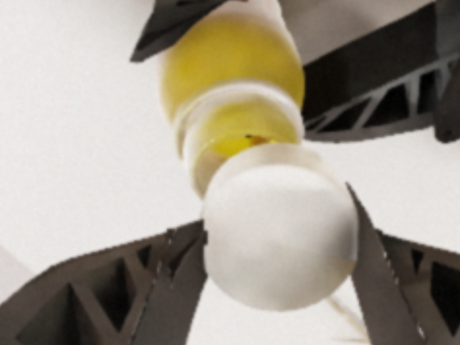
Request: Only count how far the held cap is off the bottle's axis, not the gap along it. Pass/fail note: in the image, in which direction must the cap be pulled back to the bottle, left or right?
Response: Left
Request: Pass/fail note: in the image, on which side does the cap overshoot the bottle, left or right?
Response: Right
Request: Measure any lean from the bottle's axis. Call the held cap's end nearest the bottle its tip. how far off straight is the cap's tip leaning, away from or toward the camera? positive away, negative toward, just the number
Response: +26°
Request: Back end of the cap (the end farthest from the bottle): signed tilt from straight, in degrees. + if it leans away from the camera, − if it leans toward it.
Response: -26°
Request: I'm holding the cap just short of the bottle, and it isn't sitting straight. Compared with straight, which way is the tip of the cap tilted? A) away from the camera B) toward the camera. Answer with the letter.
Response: A
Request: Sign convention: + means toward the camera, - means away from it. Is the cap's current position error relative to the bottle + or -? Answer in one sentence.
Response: The error is -.
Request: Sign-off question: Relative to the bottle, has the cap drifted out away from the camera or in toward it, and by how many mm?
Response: Out away from the camera, 0.9 mm
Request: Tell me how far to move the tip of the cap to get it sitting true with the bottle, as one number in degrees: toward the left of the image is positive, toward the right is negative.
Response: 4°
